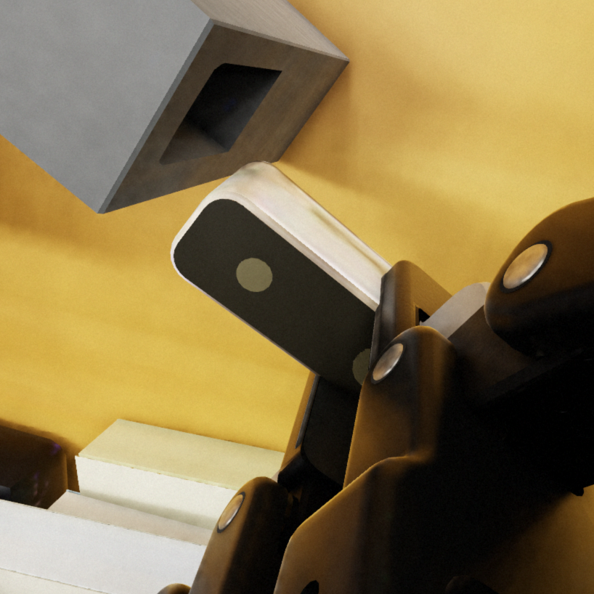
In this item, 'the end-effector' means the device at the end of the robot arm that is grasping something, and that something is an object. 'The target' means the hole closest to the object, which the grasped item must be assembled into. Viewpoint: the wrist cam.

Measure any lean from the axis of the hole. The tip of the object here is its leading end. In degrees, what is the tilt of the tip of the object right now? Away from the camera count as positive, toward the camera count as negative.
-10°

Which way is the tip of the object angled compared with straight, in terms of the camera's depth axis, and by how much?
Toward the camera, 10°

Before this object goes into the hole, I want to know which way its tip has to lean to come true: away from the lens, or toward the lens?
Away from the lens

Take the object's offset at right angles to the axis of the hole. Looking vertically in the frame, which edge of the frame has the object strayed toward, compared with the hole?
The bottom edge

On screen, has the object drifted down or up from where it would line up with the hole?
Down
